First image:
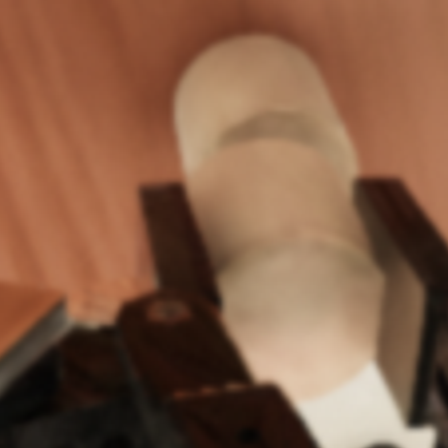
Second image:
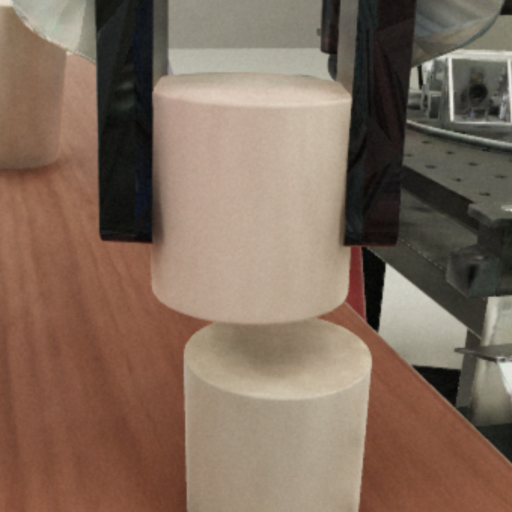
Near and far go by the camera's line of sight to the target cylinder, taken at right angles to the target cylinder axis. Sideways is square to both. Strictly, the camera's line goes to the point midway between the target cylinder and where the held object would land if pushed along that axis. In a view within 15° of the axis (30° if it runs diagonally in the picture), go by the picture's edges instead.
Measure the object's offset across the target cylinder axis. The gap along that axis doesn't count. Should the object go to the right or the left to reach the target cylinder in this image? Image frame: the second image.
The right

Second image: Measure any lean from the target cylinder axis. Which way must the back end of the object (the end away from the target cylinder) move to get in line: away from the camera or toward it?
Toward it
